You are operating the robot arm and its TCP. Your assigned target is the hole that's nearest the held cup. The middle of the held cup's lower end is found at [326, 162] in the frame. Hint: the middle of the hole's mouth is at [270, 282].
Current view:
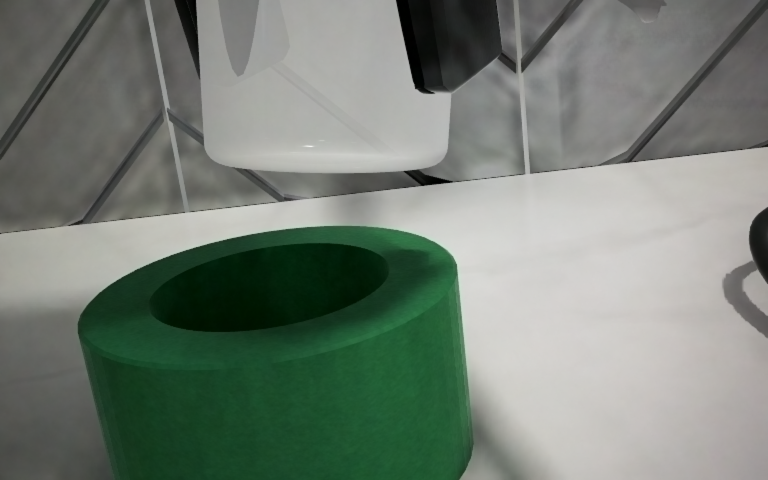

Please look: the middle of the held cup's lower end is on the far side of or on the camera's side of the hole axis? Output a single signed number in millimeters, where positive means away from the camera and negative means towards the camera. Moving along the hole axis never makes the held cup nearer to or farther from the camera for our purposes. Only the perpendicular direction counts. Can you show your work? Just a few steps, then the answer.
Bottom at [326, 162], hole at [270, 282]
Gap along the axis ≈ 22.9 mm
Pushed straight in, it lands at [343, 279]
Its miss has a component of 8.3 px towards the camera
Scale that way ≈ 1.72 px/mm
Offset = 8.3 / 1.72 = 4.8 mm
Final answer: -4.8
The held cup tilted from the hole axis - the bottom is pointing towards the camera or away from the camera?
towards
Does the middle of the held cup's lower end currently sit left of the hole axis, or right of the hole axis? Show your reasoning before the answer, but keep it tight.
Bottom at [326, 162], hole at [270, 282]
Gap along the axis ≈ 22.9 mm
Pushed straight in, it lands at [343, 279]
Its miss has a component of 72.2 px right
Scale that way ≈ 5.19 px/mm
Offset = 72.2 / 5.19 = 13.9 mm
Final answer: right
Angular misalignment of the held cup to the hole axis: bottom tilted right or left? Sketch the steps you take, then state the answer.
Bottom at [326, 162]
20 mm back along its center line: [327, 51]
If it were straight, that would be at [311, 52]
The difference has a component of 16.4 px right
At about 5.61 px/mm, that's 16.4 / 5.61 = 2.9 mm
Its rear end leans asin(2.9 / 20) = 8° that way, so its bottom points left
Final answer: left
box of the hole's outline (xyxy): [148, 243, 389, 331]
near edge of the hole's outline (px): [271, 327]
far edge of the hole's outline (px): [269, 246]
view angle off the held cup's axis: 85°
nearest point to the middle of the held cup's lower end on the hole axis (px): [251, 168]
